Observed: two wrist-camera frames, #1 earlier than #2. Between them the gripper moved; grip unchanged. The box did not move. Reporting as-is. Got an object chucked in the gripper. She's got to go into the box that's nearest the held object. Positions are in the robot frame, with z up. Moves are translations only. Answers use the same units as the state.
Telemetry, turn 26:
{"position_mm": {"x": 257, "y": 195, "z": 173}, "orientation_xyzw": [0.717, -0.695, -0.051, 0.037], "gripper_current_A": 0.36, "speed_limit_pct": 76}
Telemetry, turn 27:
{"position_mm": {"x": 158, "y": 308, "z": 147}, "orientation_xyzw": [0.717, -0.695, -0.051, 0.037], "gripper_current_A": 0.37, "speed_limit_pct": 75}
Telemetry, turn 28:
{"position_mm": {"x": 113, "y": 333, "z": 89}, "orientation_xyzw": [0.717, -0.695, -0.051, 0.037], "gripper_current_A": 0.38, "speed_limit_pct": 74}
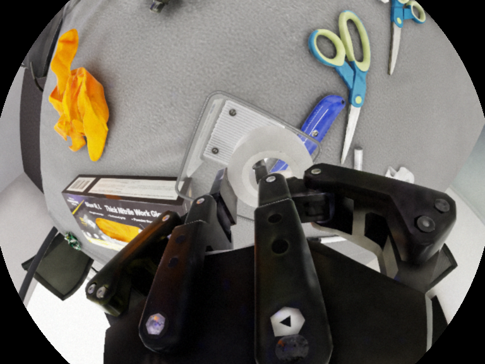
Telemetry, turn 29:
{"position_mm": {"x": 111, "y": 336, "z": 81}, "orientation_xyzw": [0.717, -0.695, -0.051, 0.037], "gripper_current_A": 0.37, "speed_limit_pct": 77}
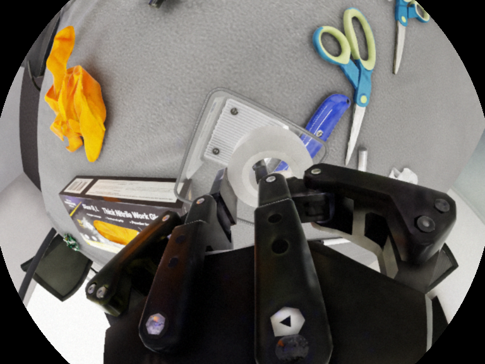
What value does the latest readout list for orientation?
[0.717, -0.695, -0.051, 0.037]
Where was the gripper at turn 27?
{"x": 158, "y": 308, "z": 147}
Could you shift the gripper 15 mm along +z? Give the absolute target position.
{"x": 111, "y": 336, "z": 96}
